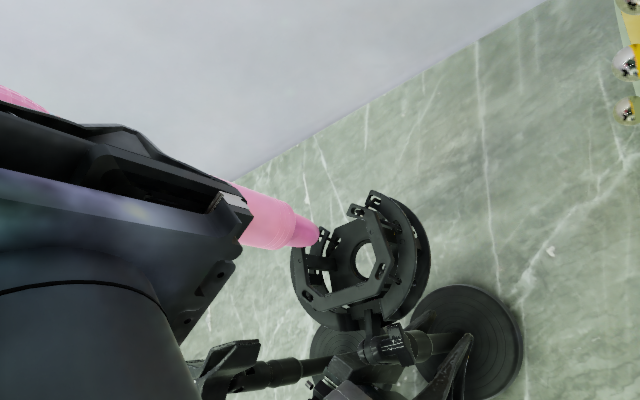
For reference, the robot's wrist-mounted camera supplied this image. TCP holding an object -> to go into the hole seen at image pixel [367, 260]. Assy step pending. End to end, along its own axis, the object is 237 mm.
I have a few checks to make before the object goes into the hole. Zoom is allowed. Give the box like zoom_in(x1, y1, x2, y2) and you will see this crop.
zoom_in(200, 170, 410, 380)
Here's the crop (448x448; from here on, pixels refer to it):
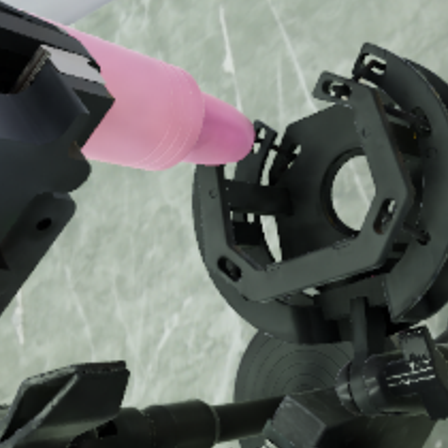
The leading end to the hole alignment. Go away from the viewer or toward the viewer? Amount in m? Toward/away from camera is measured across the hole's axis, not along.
toward, 0.0179 m
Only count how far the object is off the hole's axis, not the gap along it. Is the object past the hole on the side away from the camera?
Yes
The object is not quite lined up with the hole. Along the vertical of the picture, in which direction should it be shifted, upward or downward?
Downward
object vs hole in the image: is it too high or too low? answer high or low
high
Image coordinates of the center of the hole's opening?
(357, 192)
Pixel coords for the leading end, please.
(236, 138)
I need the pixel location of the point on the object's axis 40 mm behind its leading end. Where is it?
(154, 115)
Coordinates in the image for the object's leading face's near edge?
(255, 143)
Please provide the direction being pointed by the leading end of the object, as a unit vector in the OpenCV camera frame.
[0.59, 0.23, 0.77]
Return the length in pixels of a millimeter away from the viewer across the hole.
2.4
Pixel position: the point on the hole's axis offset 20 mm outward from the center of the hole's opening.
(328, 186)
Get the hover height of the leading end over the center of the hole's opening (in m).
0.0535 m
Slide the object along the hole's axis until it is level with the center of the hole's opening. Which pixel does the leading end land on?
(321, 160)
